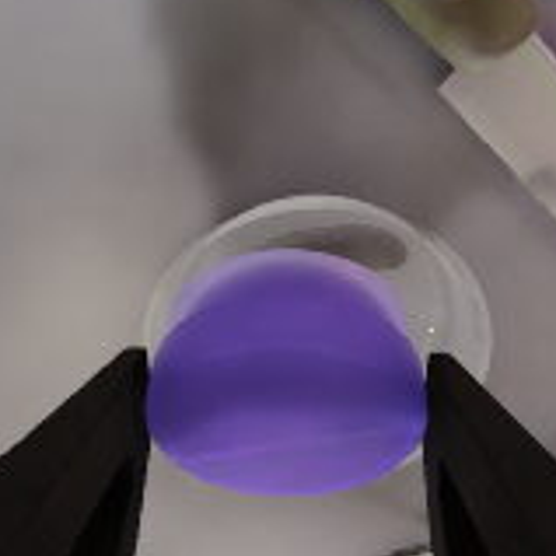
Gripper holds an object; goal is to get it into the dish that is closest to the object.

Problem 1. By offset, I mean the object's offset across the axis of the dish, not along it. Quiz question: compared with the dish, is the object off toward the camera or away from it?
Toward it

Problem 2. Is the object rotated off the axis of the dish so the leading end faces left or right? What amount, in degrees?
Right, 2°

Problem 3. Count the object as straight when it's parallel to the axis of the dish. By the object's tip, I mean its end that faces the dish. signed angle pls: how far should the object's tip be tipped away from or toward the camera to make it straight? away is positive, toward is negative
+17°

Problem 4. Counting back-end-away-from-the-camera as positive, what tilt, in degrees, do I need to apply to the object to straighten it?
-17 degrees

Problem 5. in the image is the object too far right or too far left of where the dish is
too far left

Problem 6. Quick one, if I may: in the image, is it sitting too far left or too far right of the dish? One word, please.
left

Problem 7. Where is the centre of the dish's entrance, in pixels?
(316, 354)

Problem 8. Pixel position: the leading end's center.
(288, 329)

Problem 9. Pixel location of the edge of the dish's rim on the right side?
(481, 349)

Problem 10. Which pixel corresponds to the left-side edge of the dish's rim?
(151, 360)

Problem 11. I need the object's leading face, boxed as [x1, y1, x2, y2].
[170, 249, 406, 394]

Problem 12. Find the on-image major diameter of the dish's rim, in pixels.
328 px

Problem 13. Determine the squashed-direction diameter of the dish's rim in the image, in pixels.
266 px

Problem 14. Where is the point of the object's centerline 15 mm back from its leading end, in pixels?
(286, 411)

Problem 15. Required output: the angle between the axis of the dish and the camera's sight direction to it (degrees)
37°

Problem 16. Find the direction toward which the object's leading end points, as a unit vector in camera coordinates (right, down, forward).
[0.02, -0.68, 0.73]

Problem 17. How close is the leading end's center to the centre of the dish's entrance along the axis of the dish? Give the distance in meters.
0.0065 m

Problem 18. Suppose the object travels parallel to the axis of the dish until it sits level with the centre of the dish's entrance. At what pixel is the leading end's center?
(288, 306)

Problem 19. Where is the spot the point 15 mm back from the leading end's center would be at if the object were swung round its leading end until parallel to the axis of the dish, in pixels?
(289, 390)

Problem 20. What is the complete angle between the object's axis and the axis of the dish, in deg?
17°
